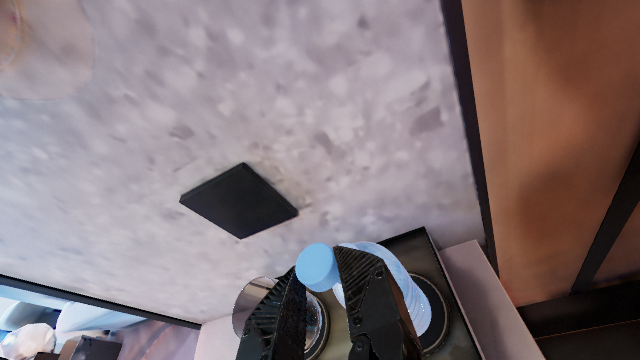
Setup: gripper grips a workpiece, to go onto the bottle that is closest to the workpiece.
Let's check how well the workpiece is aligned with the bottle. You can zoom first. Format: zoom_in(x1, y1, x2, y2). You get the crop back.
zoom_in(260, 200, 370, 310)
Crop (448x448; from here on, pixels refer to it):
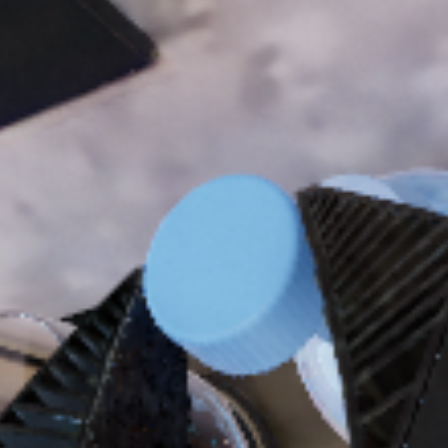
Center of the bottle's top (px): (341, 240)
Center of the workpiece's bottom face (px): (256, 286)
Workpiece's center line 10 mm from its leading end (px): (229, 262)
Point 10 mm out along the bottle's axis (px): (316, 219)
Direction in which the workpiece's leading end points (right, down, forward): [0.47, 0.63, 0.62]
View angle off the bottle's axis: 34°
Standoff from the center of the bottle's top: 6.3 mm
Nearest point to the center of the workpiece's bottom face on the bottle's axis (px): (325, 227)
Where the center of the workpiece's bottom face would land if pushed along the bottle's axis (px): (273, 298)

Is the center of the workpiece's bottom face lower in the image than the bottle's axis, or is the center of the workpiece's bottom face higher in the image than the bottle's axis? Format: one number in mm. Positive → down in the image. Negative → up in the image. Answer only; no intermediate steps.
15.2

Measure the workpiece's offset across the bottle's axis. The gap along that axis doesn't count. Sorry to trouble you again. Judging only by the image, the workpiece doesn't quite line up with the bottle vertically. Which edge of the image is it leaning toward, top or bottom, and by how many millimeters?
Bottom, 15.2 mm

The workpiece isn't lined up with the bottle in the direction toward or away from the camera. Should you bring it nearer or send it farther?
Nearer

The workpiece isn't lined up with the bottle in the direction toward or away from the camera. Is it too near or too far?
Too far
